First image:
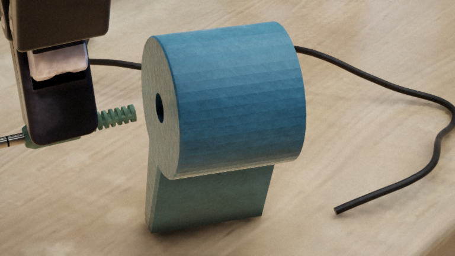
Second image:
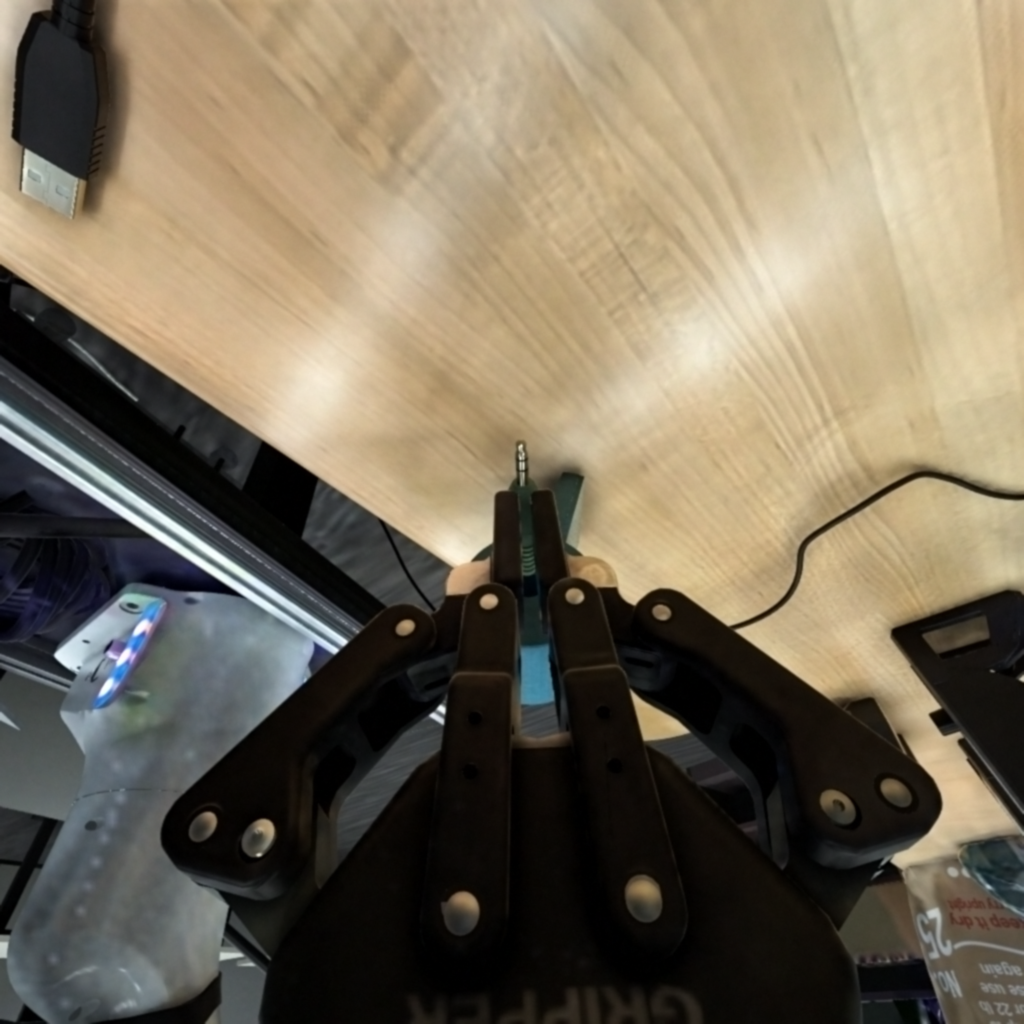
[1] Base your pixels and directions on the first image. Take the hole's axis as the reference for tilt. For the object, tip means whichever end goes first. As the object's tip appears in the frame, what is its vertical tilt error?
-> Tip tilted up
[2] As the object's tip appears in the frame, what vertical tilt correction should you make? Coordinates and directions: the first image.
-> Tip tilted down
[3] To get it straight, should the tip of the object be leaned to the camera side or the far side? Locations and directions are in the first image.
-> Lean it 1.8° to the far side.
